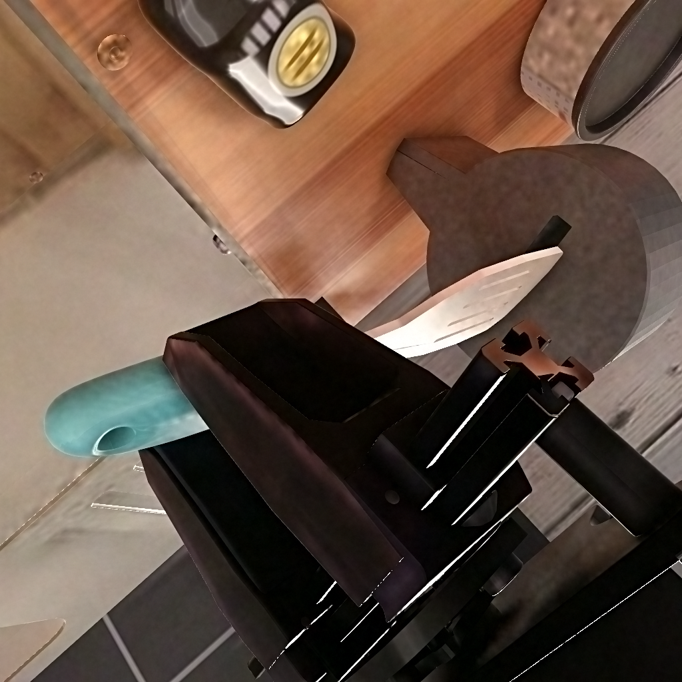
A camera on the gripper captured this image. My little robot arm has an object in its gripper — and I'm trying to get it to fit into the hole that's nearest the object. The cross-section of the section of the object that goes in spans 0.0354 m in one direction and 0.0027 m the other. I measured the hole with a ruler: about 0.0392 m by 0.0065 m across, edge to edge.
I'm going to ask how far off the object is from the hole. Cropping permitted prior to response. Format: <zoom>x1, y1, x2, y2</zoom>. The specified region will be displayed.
<zoom>350, 160, 650, 460</zoom>
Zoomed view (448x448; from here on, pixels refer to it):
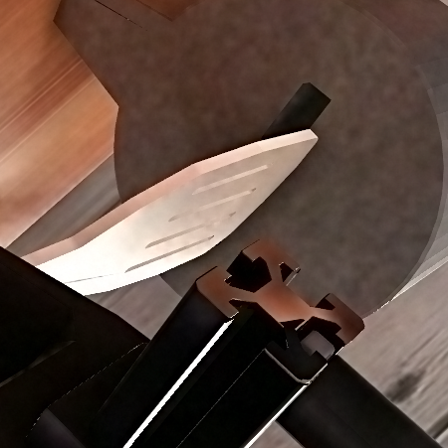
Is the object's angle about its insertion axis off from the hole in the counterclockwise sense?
No.
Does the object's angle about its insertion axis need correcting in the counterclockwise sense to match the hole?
Yes.
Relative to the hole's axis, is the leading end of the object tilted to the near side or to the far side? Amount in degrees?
Near side, 1°
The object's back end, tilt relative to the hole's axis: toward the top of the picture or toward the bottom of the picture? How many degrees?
Up, 2°
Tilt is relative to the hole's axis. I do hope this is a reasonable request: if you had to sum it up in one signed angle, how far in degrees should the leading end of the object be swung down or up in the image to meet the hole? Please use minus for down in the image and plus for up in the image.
+2°
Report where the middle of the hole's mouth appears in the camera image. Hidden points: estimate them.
x=258, y=167
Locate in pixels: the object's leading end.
x=267, y=190
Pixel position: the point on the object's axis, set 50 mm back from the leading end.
x=113, y=241
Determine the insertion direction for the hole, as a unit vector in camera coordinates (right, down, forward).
[0.68, -0.25, 0.69]
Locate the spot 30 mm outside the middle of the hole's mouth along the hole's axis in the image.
x=177, y=196
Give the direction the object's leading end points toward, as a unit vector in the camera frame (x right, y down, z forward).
[0.70, -0.22, 0.68]
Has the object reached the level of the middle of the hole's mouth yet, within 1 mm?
Yes
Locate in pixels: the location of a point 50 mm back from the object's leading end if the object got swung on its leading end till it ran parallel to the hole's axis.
x=121, y=247
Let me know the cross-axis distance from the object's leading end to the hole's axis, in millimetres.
4.8 mm
